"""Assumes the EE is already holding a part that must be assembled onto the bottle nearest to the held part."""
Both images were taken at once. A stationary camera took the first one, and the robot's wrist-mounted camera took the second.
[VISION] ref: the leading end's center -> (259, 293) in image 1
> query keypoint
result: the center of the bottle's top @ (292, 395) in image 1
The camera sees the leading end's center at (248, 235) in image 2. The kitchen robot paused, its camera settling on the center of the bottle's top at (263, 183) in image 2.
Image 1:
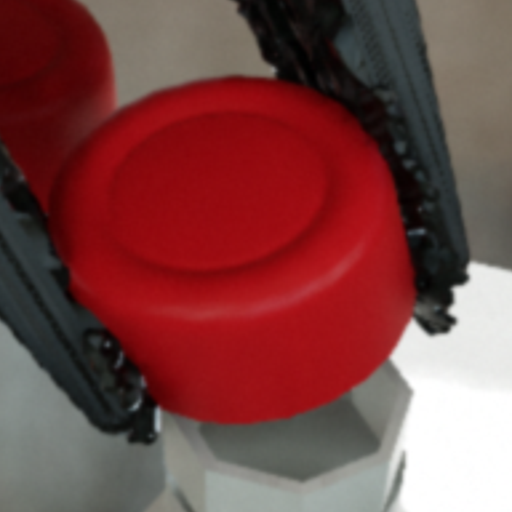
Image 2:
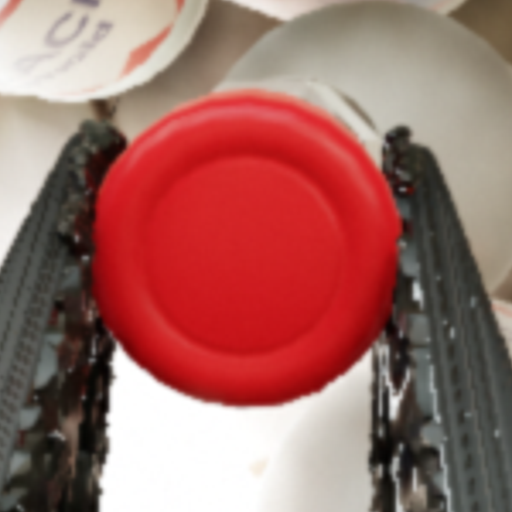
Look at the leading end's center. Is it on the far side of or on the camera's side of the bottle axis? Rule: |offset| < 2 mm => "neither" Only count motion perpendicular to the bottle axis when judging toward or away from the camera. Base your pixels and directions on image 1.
far side
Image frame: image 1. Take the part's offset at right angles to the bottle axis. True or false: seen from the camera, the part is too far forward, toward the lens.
False
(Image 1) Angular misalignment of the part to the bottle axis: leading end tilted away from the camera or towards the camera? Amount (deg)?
away, 4°
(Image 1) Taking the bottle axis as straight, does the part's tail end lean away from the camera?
no
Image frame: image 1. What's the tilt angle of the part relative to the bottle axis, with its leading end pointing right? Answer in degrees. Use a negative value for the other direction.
+14
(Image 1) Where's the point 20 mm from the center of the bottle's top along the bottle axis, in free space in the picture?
(301, 254)
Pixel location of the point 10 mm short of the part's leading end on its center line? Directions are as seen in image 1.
(231, 220)
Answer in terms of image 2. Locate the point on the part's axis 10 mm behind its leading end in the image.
(245, 250)
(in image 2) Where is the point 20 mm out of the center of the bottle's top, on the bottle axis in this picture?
(207, 191)
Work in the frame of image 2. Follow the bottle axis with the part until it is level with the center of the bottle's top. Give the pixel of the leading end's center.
(275, 227)
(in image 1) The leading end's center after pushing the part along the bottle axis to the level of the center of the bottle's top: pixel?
(257, 365)
